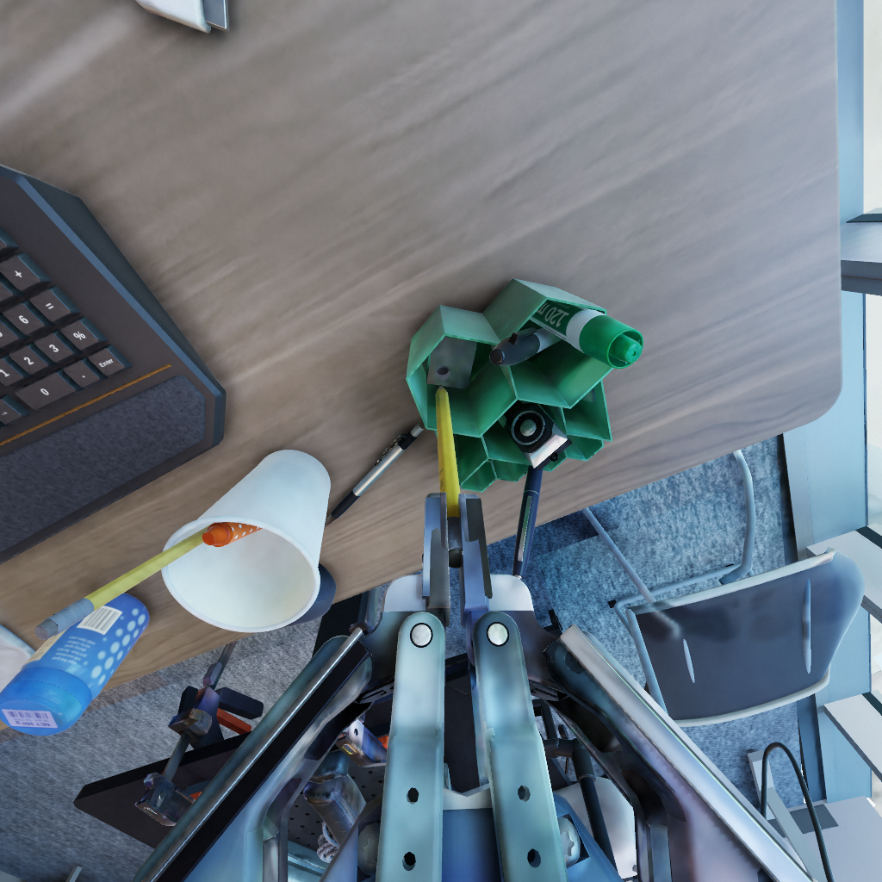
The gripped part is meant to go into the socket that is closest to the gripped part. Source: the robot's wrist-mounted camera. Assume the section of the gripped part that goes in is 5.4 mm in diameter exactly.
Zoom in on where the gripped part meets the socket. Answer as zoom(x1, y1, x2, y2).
zoom(390, 320, 490, 420)
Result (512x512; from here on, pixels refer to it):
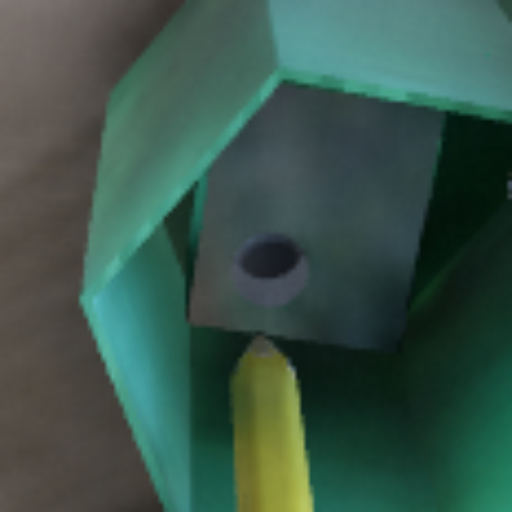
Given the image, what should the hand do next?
Move the gripped part 2.0 mm to the right and 3.6 mm toward the viewer. Then push it straight in.
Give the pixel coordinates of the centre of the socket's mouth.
(269, 270)
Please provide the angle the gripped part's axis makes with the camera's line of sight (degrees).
20°
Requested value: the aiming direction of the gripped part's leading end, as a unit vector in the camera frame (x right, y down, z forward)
[-0.03, -0.46, 0.89]
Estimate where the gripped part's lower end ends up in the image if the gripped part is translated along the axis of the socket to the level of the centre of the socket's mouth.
(257, 298)
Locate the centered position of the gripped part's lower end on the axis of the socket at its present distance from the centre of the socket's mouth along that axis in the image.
(273, 302)
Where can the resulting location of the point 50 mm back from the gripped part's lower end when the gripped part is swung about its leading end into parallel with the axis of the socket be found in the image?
(272, 496)
